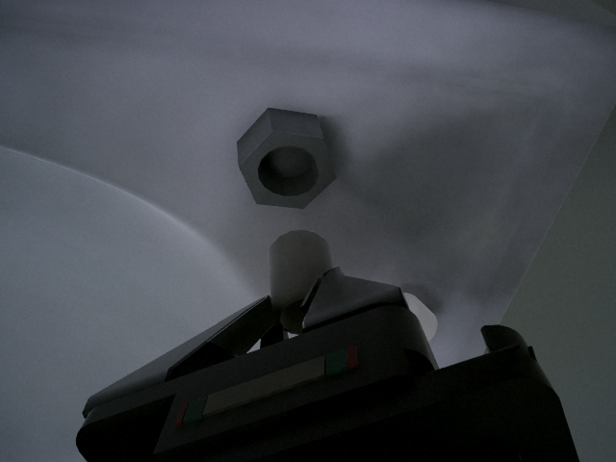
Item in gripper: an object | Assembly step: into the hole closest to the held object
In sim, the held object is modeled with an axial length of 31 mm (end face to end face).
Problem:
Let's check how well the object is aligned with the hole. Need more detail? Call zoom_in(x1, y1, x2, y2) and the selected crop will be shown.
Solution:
zoom_in(220, 100, 470, 350)
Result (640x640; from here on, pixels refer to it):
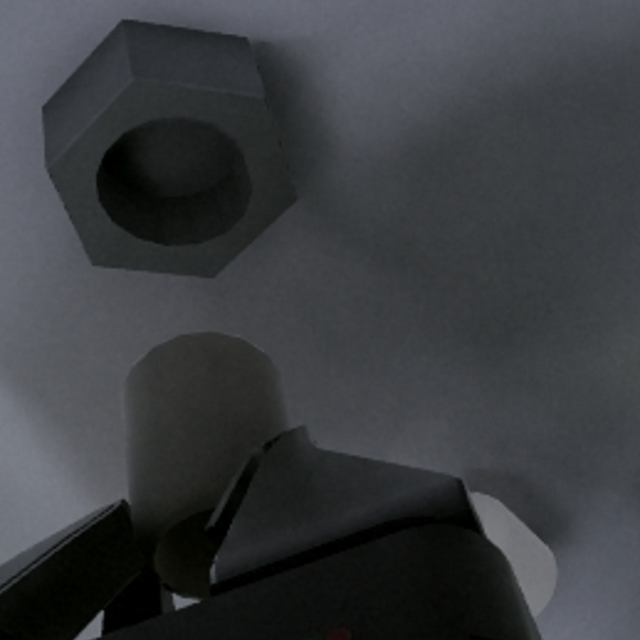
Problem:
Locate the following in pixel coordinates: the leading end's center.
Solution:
(203, 387)
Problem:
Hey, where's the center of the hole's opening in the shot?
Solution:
(175, 185)
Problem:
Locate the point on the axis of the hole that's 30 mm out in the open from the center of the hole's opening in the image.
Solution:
(197, 302)
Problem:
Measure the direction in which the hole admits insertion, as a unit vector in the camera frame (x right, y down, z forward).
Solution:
[-0.13, -0.64, 0.75]
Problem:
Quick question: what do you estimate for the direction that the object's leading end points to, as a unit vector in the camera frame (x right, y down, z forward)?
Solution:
[-0.13, -0.65, 0.74]
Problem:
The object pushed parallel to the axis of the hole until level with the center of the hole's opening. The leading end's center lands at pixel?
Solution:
(178, 246)
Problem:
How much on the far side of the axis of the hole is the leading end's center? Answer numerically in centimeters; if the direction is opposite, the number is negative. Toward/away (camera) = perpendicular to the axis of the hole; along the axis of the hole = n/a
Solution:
1.22
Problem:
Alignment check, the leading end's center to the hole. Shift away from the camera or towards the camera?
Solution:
Towards
